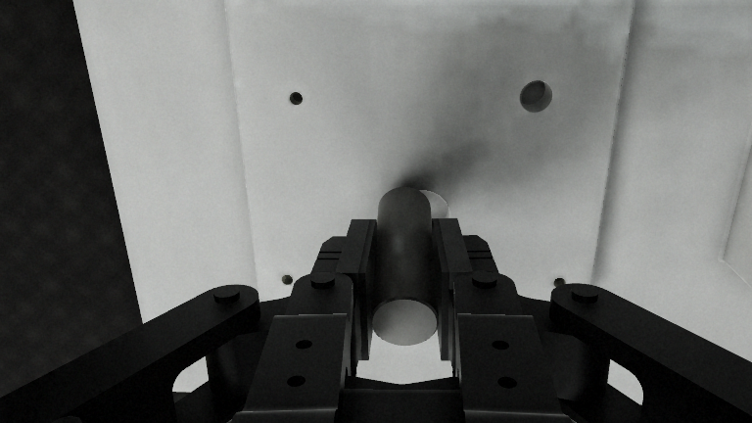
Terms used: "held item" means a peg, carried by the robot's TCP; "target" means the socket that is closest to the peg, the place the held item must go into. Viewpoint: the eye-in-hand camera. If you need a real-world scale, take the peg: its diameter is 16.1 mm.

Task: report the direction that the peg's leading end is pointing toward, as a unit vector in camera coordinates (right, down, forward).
[0.04, -0.55, 0.83]
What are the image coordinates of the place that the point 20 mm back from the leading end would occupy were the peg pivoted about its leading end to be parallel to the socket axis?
(403, 237)
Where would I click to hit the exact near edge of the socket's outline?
(422, 190)
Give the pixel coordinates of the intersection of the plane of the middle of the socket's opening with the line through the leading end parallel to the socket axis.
(404, 203)
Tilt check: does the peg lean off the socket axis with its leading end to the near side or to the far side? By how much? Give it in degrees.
10° to the near side
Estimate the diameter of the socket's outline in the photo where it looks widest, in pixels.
55
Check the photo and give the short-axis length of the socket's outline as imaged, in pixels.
49
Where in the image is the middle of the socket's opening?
(422, 216)
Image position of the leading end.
(404, 208)
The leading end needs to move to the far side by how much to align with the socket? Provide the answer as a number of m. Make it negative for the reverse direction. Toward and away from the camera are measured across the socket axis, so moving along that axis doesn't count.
0.004
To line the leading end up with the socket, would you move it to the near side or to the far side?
far side
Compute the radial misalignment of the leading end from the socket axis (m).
0.007
